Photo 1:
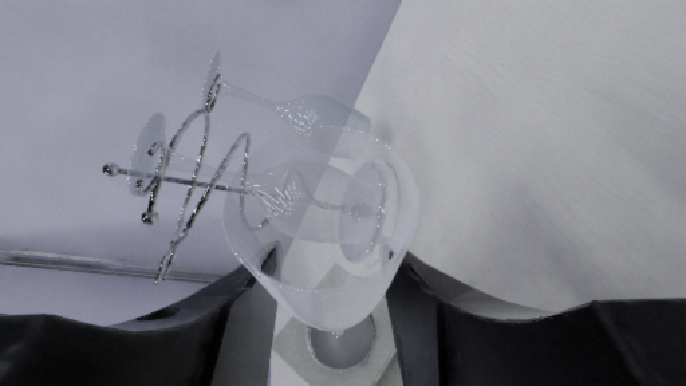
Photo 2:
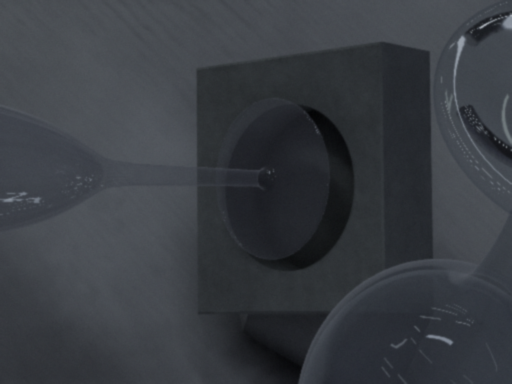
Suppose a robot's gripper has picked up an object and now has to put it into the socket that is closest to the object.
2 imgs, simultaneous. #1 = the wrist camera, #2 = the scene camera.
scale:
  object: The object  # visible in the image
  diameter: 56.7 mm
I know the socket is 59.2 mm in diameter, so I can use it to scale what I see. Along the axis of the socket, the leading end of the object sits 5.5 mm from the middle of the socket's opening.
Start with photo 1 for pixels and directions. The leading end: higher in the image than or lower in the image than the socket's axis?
lower

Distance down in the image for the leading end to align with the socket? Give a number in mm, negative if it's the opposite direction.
-3.7

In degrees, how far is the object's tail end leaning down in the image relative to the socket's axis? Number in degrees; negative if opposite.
2

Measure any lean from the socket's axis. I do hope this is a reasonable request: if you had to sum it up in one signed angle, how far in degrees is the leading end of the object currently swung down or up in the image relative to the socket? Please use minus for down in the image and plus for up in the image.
+2°
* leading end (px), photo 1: (340, 332)
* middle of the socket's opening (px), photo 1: (340, 329)
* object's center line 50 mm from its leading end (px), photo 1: (338, 318)
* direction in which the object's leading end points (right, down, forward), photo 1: [0.02, 0.56, 0.83]
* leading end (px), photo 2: (272, 178)
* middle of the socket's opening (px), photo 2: (287, 187)
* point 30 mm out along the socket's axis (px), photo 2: (231, 182)
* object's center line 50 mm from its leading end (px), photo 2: (164, 175)
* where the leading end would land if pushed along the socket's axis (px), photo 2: (282, 179)
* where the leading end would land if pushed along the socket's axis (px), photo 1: (340, 333)
